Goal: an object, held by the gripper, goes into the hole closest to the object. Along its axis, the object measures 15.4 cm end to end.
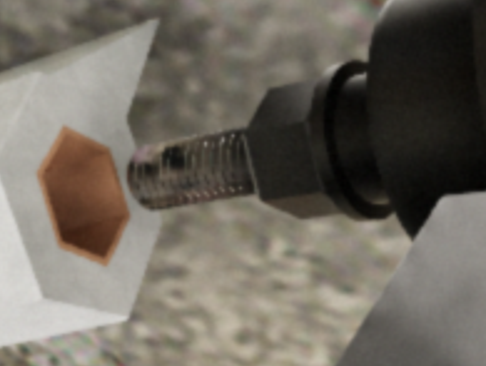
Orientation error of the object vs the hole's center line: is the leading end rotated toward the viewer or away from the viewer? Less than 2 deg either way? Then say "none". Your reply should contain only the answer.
Away
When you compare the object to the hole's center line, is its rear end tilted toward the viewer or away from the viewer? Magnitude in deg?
Toward, 7 deg
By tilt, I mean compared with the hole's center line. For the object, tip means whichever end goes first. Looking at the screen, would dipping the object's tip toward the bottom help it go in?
Yes
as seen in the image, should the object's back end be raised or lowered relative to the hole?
it should be raised.
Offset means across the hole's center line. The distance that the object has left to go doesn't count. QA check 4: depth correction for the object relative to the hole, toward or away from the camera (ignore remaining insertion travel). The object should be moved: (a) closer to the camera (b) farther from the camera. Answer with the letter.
a
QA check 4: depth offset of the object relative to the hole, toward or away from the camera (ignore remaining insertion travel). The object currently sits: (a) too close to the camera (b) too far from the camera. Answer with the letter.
b
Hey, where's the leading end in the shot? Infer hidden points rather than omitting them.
[144, 178]
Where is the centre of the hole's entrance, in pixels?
[85, 195]
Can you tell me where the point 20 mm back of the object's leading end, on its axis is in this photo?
[286, 154]
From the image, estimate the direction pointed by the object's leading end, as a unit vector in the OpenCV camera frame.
[-0.80, 0.18, 0.57]
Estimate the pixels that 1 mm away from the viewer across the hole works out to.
5.2
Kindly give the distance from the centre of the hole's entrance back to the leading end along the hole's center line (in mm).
6.4 mm
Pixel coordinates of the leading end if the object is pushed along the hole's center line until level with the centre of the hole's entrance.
[100, 190]
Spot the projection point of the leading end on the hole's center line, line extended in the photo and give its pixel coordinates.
[129, 183]
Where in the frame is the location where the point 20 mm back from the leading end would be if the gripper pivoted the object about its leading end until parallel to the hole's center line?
[294, 137]
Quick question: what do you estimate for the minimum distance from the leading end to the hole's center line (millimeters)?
3.1 mm
